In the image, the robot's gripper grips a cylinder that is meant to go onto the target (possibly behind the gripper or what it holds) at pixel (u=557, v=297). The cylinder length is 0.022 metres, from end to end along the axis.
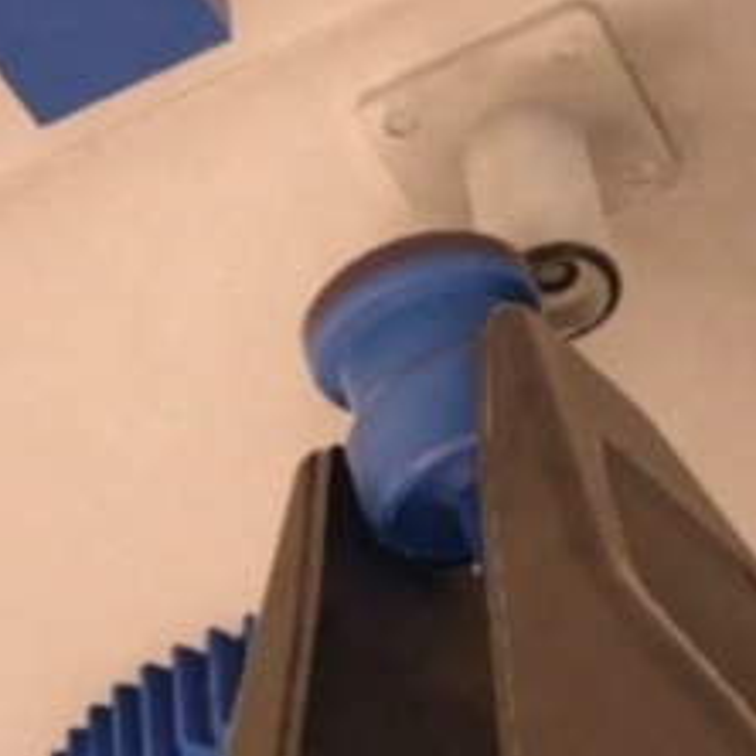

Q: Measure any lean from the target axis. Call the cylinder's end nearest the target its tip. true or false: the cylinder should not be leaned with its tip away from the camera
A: false

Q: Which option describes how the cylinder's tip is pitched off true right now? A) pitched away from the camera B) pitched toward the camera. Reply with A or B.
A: B

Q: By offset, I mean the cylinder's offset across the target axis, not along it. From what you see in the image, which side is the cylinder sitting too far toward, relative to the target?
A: The left

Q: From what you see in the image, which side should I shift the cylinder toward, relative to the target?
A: The right

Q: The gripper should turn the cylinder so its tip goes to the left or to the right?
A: So the tip goes to the right.

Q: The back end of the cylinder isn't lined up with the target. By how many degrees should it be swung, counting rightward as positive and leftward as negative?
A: -7.9°

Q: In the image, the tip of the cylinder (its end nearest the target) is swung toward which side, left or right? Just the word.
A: left

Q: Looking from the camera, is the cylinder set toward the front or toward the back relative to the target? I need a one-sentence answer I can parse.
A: It is set toward the front.
